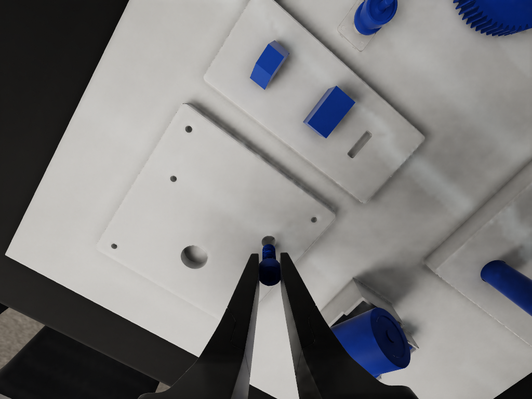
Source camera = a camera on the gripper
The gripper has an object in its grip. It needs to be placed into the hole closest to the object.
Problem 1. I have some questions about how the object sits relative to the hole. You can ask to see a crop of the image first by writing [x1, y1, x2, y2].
[220, 220, 320, 320]
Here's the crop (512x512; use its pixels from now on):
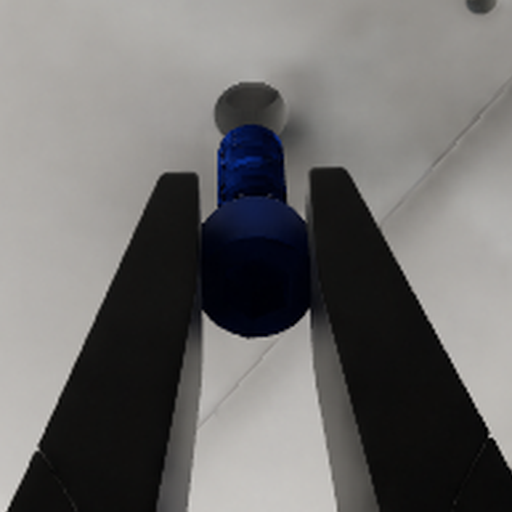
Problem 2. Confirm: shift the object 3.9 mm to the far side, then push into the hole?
No. That move goes the wrong way. Move the object 3.9 mm to the near side. Then push it straight in.
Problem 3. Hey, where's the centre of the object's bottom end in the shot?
(250, 151)
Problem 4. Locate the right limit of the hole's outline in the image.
(286, 113)
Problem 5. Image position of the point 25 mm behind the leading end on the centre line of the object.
(255, 270)
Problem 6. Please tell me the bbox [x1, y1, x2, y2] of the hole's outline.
[215, 82, 286, 146]
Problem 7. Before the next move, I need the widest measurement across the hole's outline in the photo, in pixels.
71 px
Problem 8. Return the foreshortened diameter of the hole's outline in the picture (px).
63 px
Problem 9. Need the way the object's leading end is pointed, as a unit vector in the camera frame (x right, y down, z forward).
[-0.01, -0.32, 0.95]
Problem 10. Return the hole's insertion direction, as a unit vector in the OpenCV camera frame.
[0.00, -0.32, 0.95]
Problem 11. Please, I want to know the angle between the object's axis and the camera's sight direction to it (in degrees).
30°
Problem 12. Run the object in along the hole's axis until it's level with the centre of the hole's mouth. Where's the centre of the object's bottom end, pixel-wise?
(250, 141)
